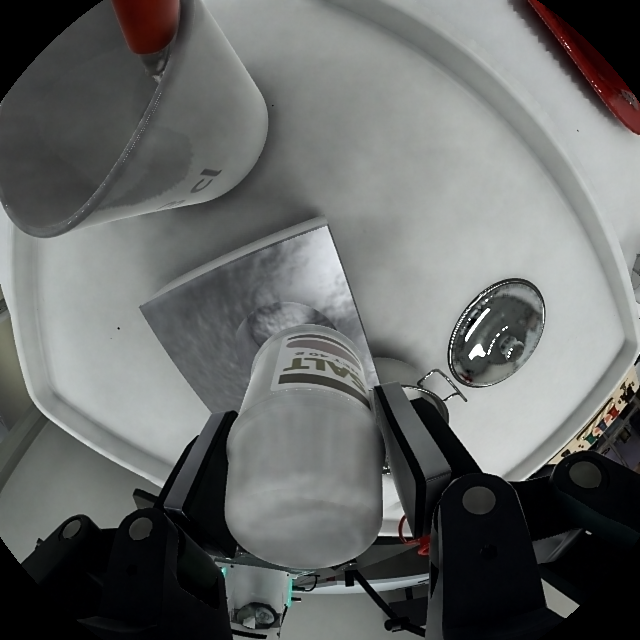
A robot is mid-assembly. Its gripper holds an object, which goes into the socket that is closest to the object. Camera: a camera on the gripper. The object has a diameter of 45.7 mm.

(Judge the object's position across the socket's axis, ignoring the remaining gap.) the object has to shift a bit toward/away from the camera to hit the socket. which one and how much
away, 1.4 mm

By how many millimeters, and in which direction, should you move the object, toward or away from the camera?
1.4 mm away from the camera

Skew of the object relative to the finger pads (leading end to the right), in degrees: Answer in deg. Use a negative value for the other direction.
0

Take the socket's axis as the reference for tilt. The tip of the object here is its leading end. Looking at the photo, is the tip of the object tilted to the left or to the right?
To the right.

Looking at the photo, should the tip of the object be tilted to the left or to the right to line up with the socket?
To the left.

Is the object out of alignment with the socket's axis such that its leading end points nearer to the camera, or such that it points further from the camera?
Further

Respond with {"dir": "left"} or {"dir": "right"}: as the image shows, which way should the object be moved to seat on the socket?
{"dir": "left"}

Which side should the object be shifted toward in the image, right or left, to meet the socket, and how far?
Left, 10.1 mm

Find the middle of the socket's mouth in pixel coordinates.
[287, 351]

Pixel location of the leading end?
[309, 380]

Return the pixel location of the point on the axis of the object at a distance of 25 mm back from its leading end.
[306, 413]

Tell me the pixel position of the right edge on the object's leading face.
[365, 385]

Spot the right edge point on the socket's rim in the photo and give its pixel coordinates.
[341, 356]

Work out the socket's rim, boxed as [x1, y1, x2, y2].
[234, 302, 341, 391]

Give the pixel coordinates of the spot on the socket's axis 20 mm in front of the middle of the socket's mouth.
[283, 379]

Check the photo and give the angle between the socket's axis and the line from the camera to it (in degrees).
35°

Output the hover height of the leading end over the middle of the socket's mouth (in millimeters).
20.7 mm

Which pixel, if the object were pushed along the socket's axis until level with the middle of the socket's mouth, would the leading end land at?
[309, 351]

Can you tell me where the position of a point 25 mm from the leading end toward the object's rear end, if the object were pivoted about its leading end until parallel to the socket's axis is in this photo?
[307, 429]
